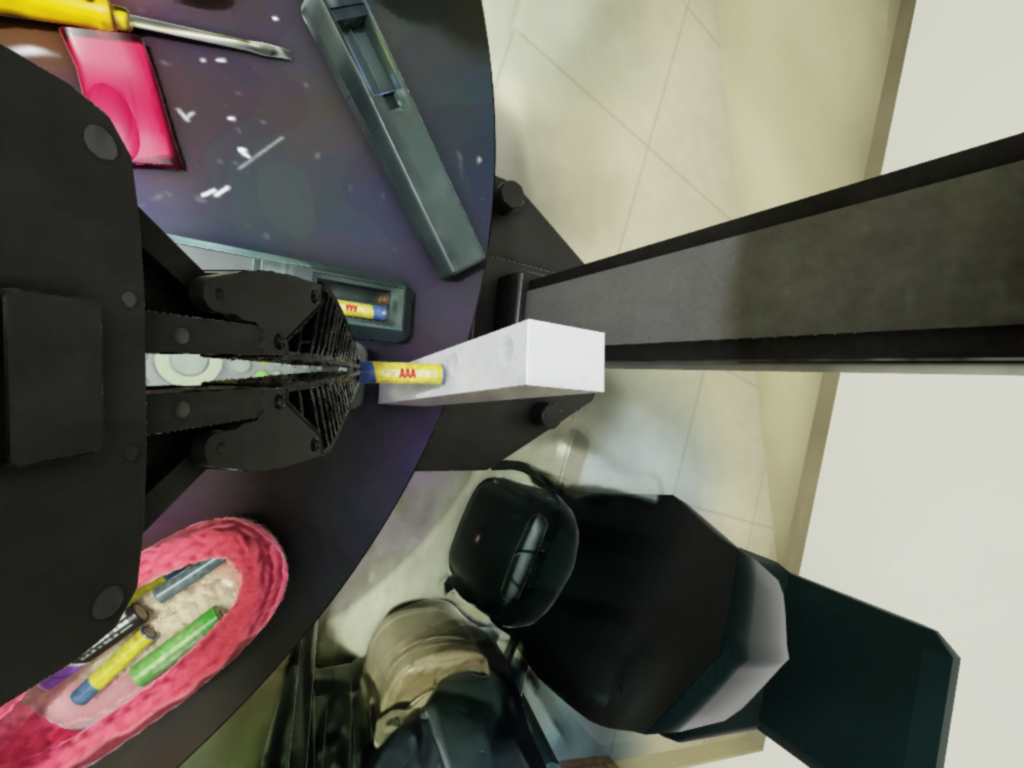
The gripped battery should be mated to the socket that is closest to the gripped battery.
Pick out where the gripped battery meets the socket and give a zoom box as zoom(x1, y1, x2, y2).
zoom(370, 330, 480, 440)
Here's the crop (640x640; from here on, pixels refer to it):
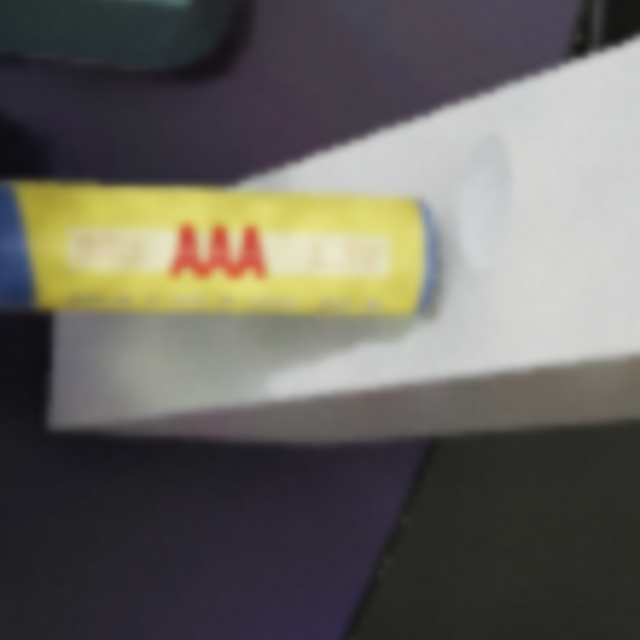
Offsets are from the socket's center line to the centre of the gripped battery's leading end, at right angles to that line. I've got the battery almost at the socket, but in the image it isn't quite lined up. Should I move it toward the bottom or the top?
top
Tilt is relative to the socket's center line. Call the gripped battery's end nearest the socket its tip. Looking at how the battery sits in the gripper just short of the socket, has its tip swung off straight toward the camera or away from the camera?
Its tip has swung 8° toward the camera.
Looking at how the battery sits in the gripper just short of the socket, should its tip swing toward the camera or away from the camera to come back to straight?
Its tip should swing 8° away from the camera.
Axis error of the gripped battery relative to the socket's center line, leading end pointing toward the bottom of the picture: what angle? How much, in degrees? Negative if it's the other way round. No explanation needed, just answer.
-4
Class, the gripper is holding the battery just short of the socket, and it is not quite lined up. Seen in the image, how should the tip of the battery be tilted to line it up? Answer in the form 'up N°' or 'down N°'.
down 4°
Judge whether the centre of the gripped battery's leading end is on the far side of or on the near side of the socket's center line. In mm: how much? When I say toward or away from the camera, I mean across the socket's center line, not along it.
7.1 mm to the far side
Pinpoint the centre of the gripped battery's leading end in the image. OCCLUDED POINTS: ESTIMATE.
[424, 256]
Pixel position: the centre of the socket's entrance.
[484, 201]
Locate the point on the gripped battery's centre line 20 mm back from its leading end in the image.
[188, 250]
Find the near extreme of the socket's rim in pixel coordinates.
[511, 203]
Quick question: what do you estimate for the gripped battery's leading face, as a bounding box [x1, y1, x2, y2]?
[410, 196, 438, 316]
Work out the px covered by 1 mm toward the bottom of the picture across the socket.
11.8
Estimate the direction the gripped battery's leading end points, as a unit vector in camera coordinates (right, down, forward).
[0.93, 0.02, 0.38]
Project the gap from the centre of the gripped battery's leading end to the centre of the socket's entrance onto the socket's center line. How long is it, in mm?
2.1 mm
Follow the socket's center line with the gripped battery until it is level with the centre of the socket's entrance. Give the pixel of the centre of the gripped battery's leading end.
[446, 258]
